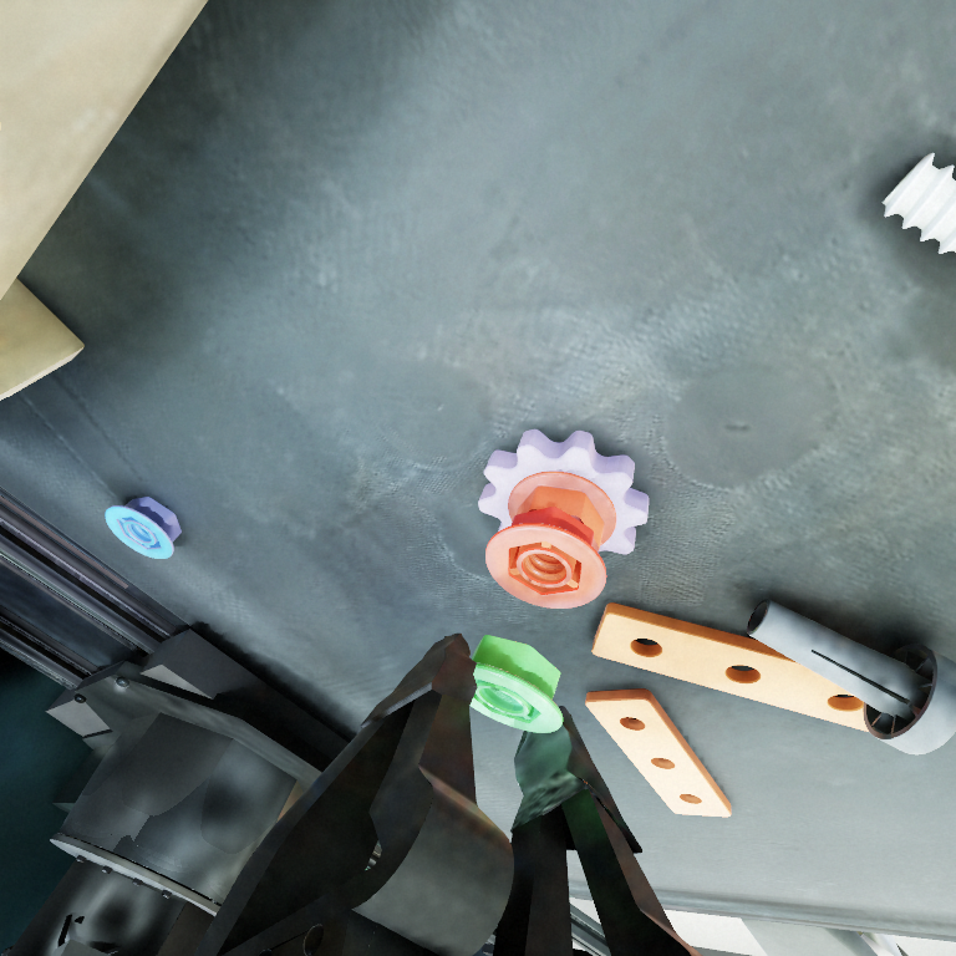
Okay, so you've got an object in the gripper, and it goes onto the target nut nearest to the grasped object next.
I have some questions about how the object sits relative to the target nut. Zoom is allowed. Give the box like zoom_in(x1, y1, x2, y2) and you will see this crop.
zoom_in(350, 440, 620, 710)
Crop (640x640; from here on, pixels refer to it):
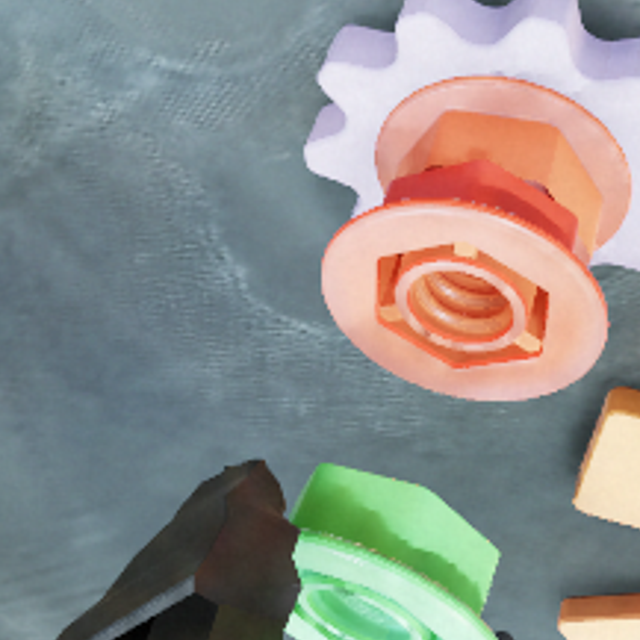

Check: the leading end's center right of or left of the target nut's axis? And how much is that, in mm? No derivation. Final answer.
left, 0.7 mm

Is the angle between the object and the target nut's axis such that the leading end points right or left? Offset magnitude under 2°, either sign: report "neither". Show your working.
Leading end at [395, 524]
10 mm back along its center line: [366, 600]
If it were straight, that would be at [375, 599]
The difference has a component of 8.6 px left
At about 8.66 px/mm, that's 8.6 / 8.66 = 1.0 mm
Its rear end leans asin(1.0 / 10) = 6° that way, so its leading end points right
So: right

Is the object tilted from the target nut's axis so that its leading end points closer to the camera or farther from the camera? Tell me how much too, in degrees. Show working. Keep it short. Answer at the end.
If it were straight, the object would be seen about 60° from end-on
It's seen about 67° from end-on
Its rear end leans 67 - 60 = 7° farther from the camera, so its leading end points closer to the camera
So: closer, 7°

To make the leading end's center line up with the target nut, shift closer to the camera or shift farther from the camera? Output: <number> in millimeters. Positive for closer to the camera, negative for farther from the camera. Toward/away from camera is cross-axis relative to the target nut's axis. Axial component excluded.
21.8

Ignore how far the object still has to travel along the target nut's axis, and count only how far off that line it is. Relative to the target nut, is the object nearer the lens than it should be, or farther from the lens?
Farther

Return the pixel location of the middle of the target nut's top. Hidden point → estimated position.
[458, 312]

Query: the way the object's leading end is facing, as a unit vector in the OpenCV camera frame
[0.39, -0.69, 0.61]

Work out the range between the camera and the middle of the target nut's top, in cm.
16.0 cm

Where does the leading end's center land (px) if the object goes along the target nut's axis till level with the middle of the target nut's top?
[425, 412]
